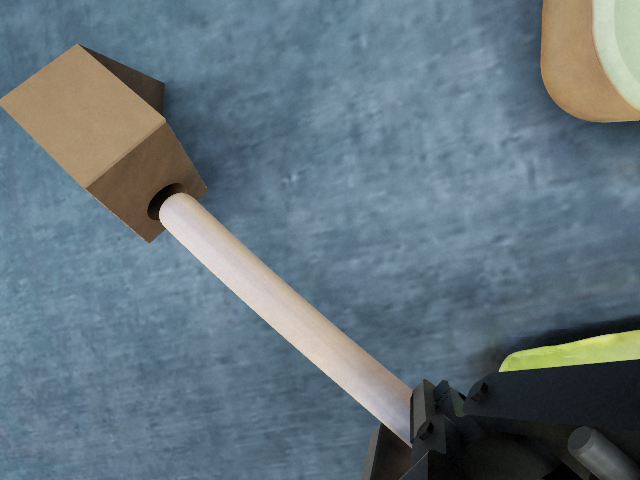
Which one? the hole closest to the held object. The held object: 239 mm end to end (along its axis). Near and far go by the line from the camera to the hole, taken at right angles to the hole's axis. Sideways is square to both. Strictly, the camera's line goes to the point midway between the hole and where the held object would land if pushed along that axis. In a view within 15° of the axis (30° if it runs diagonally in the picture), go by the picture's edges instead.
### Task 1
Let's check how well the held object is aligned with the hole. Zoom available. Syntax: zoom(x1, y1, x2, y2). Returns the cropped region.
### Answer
zoom(110, 150, 280, 320)
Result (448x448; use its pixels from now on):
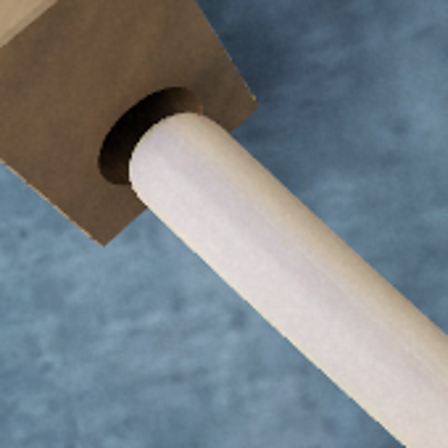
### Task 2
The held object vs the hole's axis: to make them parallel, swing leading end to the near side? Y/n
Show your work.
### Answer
Leading end at (157, 141)
30 mm back along its center line: (310, 277)
If it were straight, that would be at (298, 273)
The difference has a component of 13.2 px to the far side
At about 2.93 px/mm, that's 13.2 / 2.93 = 4.5 mm
Its rear end leans asin(4.5 / 30) = 9° that way, so its leading end points to the near side
Final answer: no
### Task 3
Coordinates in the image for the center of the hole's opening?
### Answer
(151, 136)
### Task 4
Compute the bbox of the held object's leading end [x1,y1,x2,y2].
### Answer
[121, 106, 192, 176]
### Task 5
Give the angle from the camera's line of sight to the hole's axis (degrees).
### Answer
57 deg
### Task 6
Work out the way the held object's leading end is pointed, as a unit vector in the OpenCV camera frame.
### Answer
[-0.75, -0.65, 0.12]
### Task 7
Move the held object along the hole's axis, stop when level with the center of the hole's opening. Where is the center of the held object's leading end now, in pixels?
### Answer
(151, 135)
